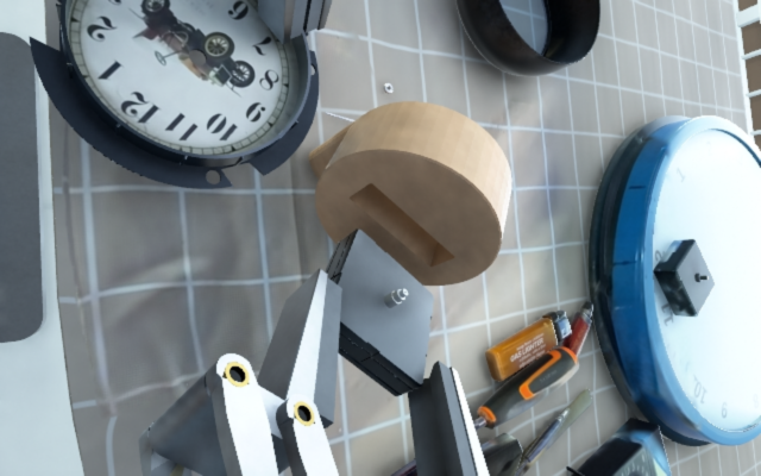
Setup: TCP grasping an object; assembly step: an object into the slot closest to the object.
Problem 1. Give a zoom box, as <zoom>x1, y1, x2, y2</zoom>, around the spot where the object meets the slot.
<zoom>220, 110, 540, 430</zoom>
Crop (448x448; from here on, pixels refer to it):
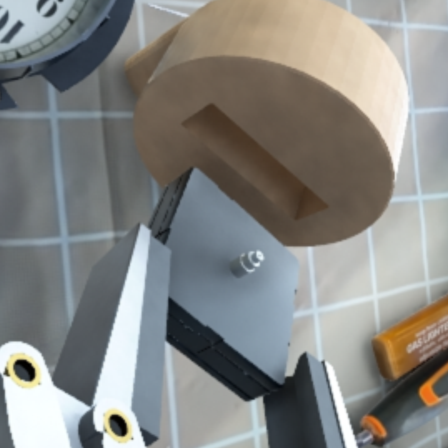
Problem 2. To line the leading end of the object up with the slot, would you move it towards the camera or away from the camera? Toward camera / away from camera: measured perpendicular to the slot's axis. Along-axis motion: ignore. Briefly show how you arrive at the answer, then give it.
Leading end at (235,222), slot at (256,166)
Gap along the axis ≈ 14.4 mm
Pushed straight in, it lands at (246,193)
Its miss has a component of 28.9 px away from the camera
Scale that way ≈ 1.7 px/mm
Offset = 28.9 / 1.7 = 17.0 mm
=> Towards
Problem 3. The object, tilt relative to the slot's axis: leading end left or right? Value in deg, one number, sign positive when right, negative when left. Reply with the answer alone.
-4
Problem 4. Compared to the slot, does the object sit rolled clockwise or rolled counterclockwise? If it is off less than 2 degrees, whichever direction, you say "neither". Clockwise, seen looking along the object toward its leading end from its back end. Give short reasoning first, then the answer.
Across its leading end, its midline runs from (179,174) to (285,268)
Matched to the slot, that would run from (179,174) to (286,267)
So it's rolled about 0°
=> neither
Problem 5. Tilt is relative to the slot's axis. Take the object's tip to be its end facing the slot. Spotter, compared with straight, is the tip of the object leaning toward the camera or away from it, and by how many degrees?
Away from the camera, 14°
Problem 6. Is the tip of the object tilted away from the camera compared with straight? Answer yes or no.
yes
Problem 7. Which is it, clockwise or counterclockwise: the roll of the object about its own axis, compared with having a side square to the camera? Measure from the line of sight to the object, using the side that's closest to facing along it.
Clockwise
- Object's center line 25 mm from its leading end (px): (221,272)
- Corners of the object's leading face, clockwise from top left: (166,184), (194,163), (301,259), (271,276)
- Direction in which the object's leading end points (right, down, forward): [0.19, -0.60, 0.78]
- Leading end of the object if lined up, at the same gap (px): (245,196)
